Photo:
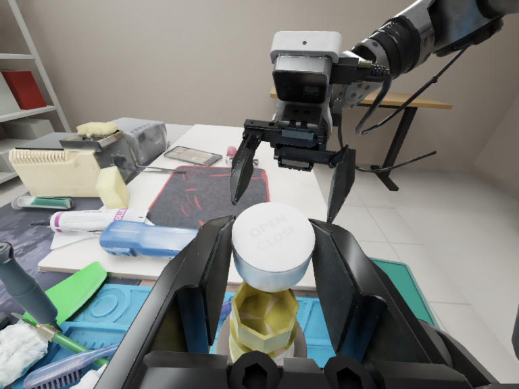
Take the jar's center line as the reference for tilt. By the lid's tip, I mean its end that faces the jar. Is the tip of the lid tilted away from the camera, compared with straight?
Yes

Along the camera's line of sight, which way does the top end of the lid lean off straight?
Toward the camera

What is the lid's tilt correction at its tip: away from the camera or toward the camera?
The tip needs 12° toward the camera.

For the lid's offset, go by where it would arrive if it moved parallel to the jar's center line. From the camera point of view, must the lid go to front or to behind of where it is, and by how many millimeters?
To front, 14 mm

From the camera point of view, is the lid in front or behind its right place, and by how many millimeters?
Behind, 14 mm
